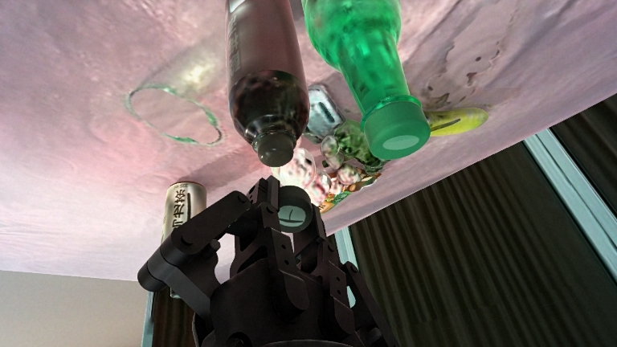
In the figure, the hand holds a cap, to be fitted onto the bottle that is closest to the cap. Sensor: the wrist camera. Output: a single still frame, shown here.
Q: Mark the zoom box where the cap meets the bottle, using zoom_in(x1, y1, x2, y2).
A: zoom_in(210, 120, 330, 240)
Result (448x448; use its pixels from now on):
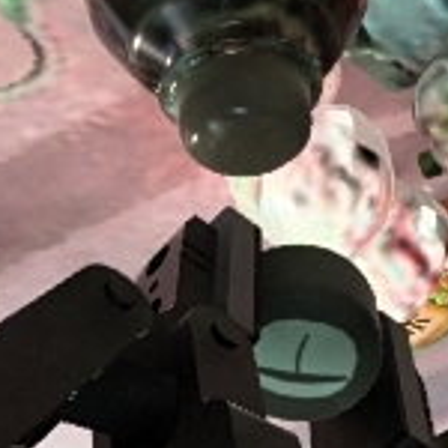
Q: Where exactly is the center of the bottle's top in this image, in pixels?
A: (249, 150)
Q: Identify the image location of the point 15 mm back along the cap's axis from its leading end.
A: (300, 358)
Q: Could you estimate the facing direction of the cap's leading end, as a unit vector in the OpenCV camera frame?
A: [-0.08, -0.50, 0.86]
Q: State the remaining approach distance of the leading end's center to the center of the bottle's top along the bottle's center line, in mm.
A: 33 mm
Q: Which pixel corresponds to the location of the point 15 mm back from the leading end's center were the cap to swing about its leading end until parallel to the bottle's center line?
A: (308, 383)
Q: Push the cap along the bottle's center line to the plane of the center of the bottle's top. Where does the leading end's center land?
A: (277, 162)
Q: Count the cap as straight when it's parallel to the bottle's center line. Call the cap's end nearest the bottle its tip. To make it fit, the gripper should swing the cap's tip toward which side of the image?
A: Left
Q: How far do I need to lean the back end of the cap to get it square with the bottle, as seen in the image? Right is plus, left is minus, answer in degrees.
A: 3°
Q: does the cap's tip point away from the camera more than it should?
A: yes
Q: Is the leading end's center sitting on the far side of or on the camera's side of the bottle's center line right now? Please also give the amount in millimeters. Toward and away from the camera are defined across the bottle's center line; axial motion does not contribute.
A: far side, 5 mm
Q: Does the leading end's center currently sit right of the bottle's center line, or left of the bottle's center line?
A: right
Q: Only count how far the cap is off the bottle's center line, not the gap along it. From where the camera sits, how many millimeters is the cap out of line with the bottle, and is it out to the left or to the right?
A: 5 mm, to the right
